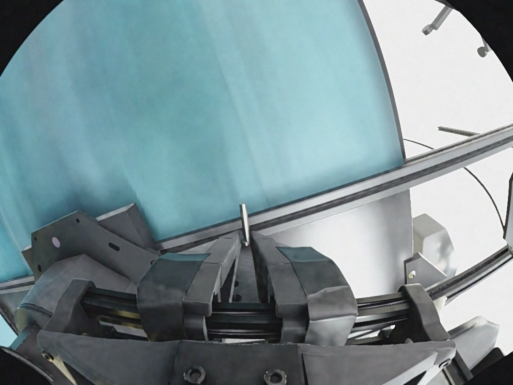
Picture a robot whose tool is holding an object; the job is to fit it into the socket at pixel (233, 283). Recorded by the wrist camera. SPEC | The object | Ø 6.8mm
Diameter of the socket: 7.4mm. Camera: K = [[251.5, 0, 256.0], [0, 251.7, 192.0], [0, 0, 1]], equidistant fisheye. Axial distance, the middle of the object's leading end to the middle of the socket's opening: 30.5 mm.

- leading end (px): x=245, y=243
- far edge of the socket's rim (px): x=234, y=280
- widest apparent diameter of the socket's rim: 11 px
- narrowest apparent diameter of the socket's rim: 7 px
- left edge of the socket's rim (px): x=228, y=283
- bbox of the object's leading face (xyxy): [240, 240, 251, 246]
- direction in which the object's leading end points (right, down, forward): [0.10, 0.94, 0.33]
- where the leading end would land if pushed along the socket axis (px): x=245, y=280
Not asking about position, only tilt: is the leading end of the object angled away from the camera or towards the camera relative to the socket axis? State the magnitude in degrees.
away, 0.7°
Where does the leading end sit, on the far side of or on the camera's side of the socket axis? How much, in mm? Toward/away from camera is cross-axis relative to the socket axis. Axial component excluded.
far side, 4 mm
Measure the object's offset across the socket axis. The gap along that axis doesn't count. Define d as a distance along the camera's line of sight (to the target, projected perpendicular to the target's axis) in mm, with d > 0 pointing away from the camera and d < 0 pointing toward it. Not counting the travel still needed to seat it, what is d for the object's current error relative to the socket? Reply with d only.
4
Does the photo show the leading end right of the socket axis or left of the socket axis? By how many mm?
right, 8 mm
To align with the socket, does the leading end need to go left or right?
left
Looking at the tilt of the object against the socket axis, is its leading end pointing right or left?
right
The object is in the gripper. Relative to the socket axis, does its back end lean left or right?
left
